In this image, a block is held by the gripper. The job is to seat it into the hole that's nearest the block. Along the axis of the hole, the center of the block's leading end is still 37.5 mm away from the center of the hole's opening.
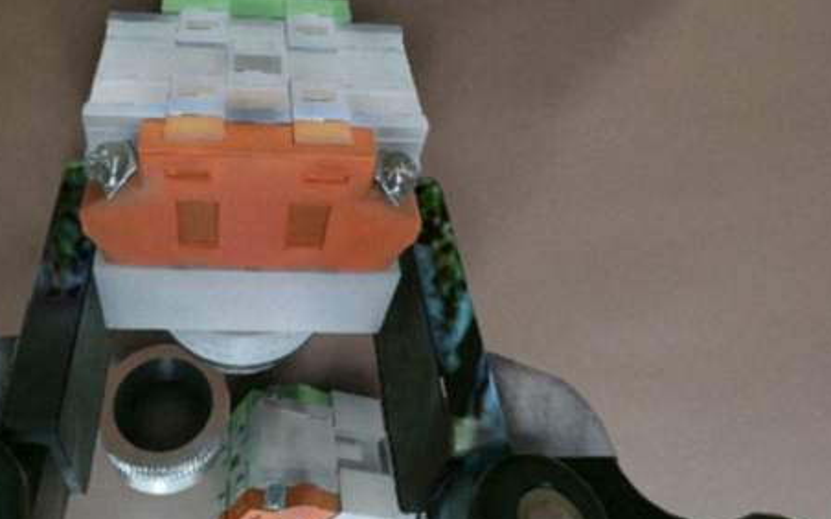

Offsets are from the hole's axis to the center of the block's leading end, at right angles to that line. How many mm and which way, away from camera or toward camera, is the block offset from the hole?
4.2 mm toward the camera.
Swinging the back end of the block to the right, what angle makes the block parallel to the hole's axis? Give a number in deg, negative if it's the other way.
0
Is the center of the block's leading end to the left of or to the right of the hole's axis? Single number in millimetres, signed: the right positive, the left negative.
14.7
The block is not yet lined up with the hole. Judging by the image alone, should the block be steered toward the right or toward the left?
Toward the left
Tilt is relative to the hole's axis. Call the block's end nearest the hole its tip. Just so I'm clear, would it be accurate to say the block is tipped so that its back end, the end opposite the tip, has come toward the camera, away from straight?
Yes
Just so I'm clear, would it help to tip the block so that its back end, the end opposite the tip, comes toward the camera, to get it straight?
No
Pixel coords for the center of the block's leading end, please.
(239, 317)
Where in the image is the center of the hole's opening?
(163, 402)
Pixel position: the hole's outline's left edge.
(112, 405)
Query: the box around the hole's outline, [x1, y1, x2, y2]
[112, 357, 212, 451]
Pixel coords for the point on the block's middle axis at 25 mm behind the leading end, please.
(245, 229)
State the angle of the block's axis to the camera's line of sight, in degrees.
30°
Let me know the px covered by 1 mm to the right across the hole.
4.7
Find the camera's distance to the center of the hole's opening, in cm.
14.8 cm
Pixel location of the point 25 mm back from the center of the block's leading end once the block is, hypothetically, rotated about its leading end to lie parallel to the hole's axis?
(245, 220)
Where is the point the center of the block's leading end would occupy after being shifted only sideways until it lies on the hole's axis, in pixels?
(153, 300)
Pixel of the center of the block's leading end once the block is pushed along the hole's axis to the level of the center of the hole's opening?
(232, 417)
